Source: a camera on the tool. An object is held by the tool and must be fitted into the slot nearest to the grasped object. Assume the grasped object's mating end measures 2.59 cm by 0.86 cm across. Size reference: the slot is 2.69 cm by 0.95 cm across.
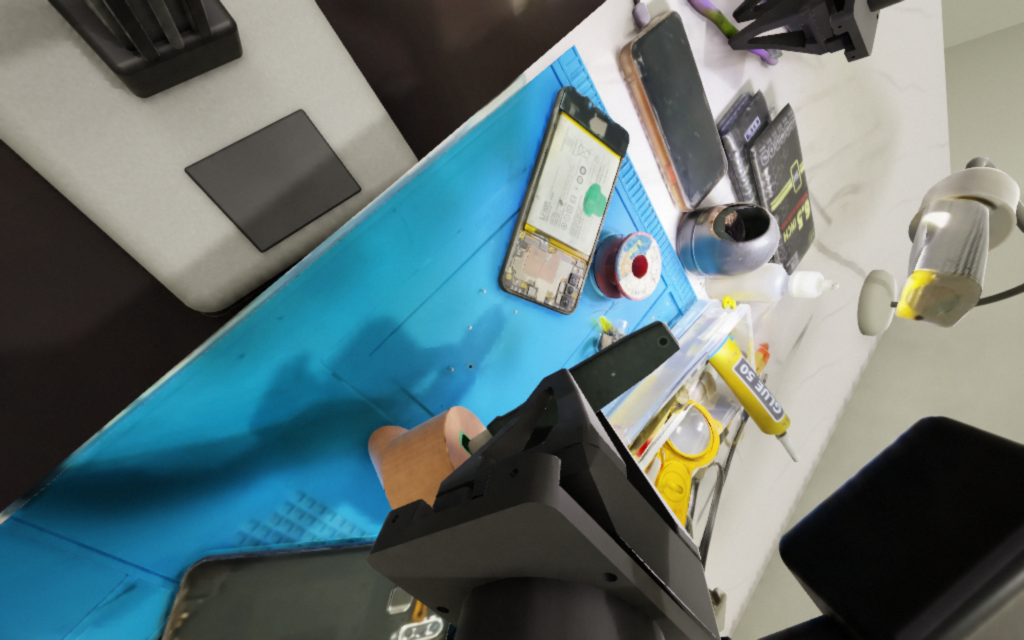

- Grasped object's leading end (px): [476, 459]
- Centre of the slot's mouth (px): [475, 452]
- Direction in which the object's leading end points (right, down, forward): [-0.80, 0.57, 0.19]
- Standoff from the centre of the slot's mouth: 3.7 mm
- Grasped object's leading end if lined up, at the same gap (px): [481, 450]
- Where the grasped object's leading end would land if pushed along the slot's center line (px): [470, 462]
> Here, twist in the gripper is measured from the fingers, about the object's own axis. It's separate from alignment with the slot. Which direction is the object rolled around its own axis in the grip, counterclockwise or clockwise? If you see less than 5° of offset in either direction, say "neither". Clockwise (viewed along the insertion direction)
Clockwise
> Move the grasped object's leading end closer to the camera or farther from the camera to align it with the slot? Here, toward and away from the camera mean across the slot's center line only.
Farther
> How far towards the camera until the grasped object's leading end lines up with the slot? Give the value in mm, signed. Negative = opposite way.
-9.8
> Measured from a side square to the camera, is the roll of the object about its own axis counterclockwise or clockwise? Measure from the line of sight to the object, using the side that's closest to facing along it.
Counterclockwise
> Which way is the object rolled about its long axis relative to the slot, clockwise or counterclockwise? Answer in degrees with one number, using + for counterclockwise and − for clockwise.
-22.2
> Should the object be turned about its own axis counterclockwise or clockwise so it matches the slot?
Counterclockwise
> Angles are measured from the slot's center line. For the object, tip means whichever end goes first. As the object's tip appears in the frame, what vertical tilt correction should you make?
Tip tilted up
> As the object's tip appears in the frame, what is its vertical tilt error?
Tip tilted down
